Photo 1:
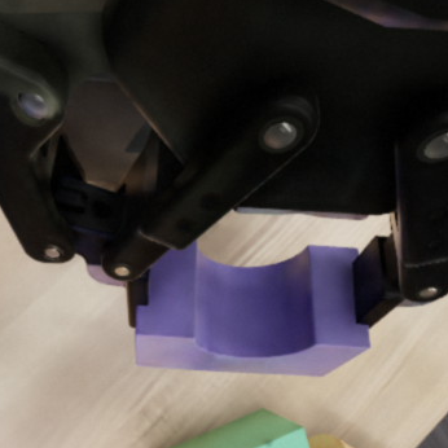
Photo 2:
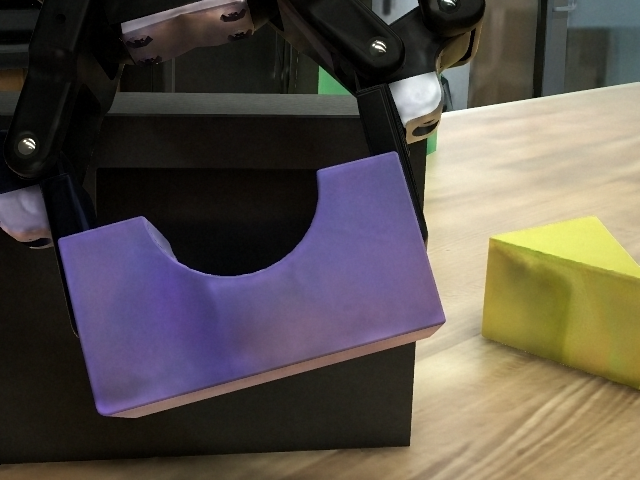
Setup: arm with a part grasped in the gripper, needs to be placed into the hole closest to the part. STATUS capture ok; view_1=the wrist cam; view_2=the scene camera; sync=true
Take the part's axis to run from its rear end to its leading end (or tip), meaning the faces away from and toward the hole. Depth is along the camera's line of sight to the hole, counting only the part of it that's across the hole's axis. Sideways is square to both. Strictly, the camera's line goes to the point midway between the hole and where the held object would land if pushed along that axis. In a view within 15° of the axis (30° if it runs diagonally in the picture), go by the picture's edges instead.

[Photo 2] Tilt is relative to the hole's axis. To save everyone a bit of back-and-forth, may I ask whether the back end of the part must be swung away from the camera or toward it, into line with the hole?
Away

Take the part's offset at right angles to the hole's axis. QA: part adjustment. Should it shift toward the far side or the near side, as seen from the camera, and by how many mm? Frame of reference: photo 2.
Near side, 3.7 mm

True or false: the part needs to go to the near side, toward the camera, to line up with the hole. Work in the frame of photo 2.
True

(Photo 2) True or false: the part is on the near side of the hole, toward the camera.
False

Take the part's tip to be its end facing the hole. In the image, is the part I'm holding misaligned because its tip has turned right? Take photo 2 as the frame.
Yes

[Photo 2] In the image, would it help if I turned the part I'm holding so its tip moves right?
No

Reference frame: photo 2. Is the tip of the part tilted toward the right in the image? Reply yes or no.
yes

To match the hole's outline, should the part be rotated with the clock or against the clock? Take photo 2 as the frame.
with
